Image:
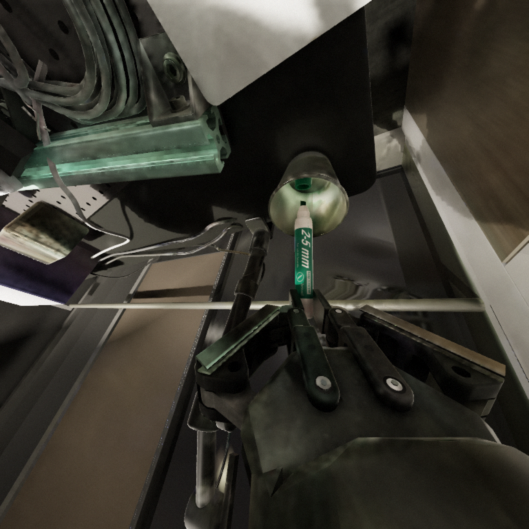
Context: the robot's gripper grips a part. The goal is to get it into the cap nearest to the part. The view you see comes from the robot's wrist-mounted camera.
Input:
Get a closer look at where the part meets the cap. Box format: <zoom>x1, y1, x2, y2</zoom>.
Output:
<zoom>240, 150, 340, 250</zoom>
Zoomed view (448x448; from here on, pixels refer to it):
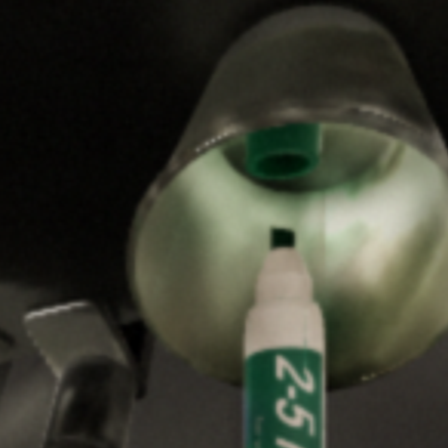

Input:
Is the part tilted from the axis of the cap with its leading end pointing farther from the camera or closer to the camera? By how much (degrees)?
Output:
farther, 9°

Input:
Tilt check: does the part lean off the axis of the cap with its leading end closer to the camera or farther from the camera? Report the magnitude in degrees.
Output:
farther, 9°
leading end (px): (280, 227)
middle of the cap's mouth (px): (282, 165)
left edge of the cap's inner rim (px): (253, 167)
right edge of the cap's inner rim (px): (310, 162)
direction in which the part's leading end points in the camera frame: [0.02, -0.99, 0.14]
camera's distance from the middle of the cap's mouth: 19.9 cm

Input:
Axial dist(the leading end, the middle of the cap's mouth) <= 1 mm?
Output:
no
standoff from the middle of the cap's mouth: 13.8 mm
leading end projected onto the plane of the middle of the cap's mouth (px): (281, 164)
